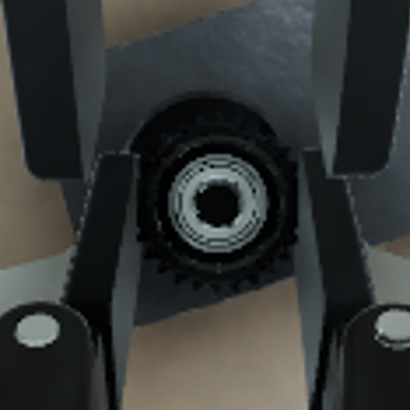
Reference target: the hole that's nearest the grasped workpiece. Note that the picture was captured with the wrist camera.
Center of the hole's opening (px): (206, 175)
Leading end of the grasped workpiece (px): (217, 205)
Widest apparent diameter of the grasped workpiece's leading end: 168 px
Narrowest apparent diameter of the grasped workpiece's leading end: 164 px
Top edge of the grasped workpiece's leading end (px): (216, 123)
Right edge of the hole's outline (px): (293, 172)
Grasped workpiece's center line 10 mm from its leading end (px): (218, 203)
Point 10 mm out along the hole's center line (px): (206, 171)
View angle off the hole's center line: 4°
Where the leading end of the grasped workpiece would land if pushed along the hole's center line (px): (217, 205)
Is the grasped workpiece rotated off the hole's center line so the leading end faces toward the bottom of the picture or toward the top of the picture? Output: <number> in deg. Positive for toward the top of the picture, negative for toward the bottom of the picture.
0
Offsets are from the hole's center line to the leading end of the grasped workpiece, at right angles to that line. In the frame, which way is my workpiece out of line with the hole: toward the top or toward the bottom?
bottom
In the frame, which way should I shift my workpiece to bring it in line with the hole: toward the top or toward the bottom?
top
